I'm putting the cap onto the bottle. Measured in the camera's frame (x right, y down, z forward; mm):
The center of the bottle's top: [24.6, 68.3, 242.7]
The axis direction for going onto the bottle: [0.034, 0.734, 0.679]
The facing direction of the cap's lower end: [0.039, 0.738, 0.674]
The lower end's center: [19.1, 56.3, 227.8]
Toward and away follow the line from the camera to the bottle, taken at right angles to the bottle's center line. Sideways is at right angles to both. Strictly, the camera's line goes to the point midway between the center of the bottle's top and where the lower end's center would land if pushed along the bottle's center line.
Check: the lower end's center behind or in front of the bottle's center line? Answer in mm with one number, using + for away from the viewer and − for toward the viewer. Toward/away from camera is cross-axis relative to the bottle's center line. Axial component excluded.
-3.3

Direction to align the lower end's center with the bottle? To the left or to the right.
Right

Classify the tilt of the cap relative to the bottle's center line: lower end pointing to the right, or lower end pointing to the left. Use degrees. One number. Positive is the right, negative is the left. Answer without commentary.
0
